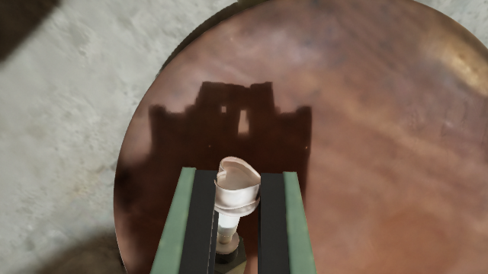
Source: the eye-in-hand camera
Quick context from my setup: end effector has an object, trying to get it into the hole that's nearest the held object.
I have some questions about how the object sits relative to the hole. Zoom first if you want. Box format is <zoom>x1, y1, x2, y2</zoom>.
<zoom>150, 94, 330, 274</zoom>
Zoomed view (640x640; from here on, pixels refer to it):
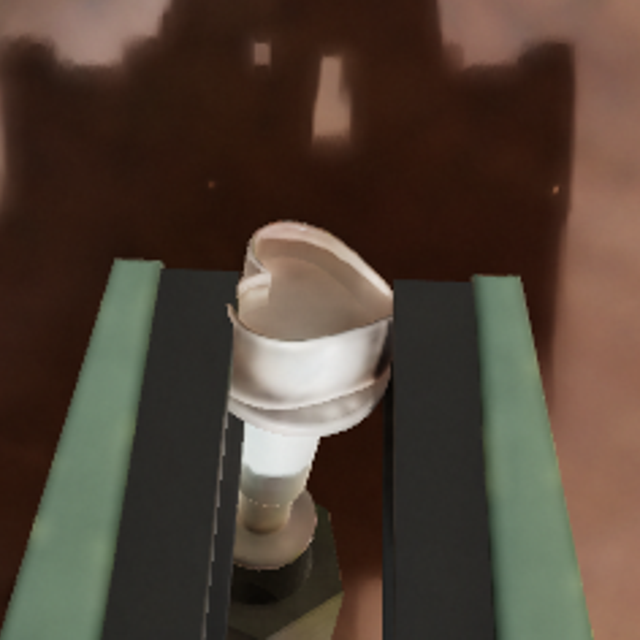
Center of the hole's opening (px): (253, 550)
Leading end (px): (259, 521)
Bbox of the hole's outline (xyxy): [192, 501, 312, 604]
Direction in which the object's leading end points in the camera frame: [-0.16, 0.77, 0.62]
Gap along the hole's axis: 5 mm
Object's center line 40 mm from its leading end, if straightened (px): (312, 265)
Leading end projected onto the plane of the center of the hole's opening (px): (253, 550)
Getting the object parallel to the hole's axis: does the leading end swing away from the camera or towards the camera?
Towards
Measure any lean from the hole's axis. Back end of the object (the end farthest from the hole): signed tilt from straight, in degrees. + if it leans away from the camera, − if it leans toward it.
-7°
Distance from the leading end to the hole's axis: 0 mm
